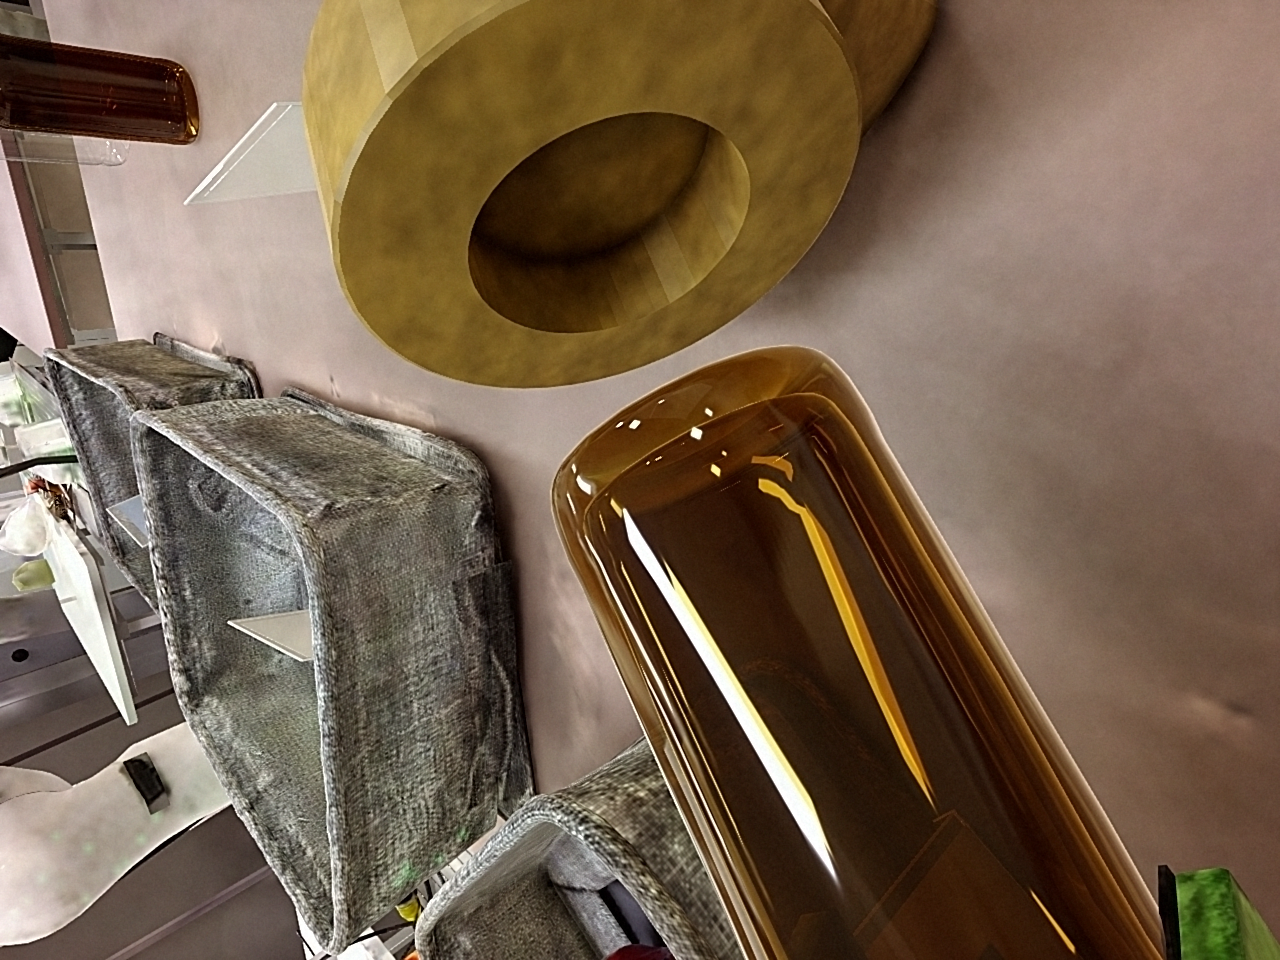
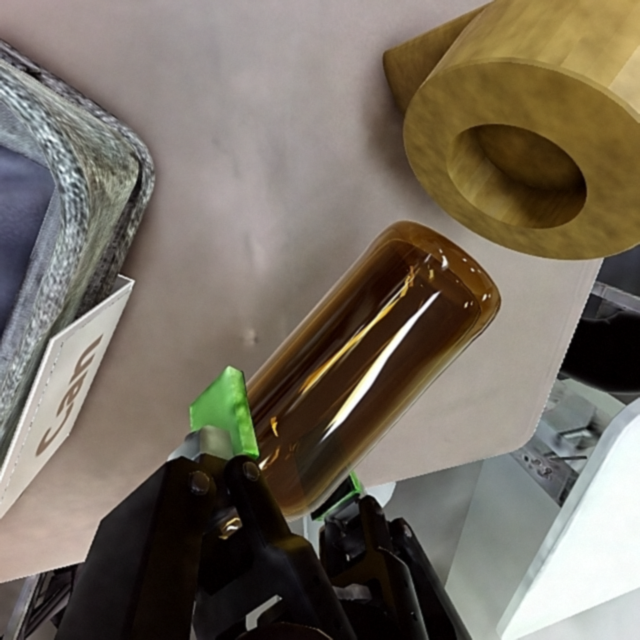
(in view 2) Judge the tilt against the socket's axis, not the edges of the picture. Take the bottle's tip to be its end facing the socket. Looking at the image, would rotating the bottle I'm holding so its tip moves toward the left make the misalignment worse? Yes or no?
No

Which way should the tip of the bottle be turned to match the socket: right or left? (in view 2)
Left

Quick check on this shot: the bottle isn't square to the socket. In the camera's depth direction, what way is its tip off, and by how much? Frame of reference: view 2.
Toward the camera, 5°

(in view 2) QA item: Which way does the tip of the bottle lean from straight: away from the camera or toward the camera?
The tip leans 5° toward the camera.

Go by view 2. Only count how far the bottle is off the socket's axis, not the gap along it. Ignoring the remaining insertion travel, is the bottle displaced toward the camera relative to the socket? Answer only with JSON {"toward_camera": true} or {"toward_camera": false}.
{"toward_camera": true}

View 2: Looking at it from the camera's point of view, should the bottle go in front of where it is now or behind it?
behind
